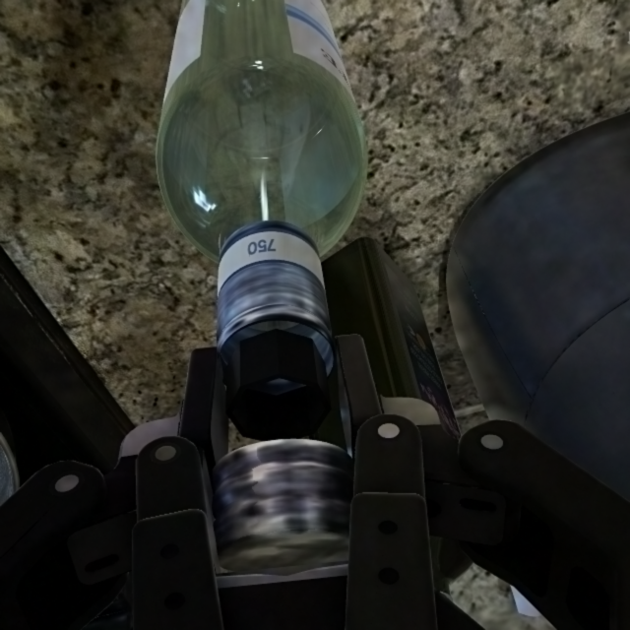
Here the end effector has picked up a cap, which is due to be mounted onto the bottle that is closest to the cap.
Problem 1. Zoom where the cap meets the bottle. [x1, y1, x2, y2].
[60, 260, 400, 600]
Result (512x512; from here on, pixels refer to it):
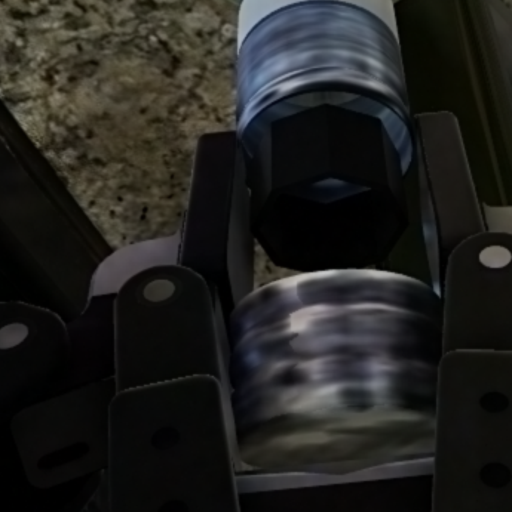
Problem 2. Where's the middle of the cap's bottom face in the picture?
[336, 312]
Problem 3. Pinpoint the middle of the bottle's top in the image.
[330, 226]
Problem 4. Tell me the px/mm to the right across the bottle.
6.5
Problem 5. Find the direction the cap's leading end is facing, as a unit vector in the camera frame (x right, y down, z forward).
[-0.08, -0.82, 0.56]
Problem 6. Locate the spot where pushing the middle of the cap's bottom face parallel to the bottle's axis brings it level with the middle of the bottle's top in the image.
[330, 215]
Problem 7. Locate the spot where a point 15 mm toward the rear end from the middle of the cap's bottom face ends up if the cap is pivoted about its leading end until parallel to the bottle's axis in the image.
[343, 407]
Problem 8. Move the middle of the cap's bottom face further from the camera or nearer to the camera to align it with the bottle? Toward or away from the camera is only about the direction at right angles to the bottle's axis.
further
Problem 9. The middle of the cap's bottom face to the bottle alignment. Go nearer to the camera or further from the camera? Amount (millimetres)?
further, 2.5 mm
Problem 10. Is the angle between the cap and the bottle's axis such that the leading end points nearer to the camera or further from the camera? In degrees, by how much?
nearer, 15 deg
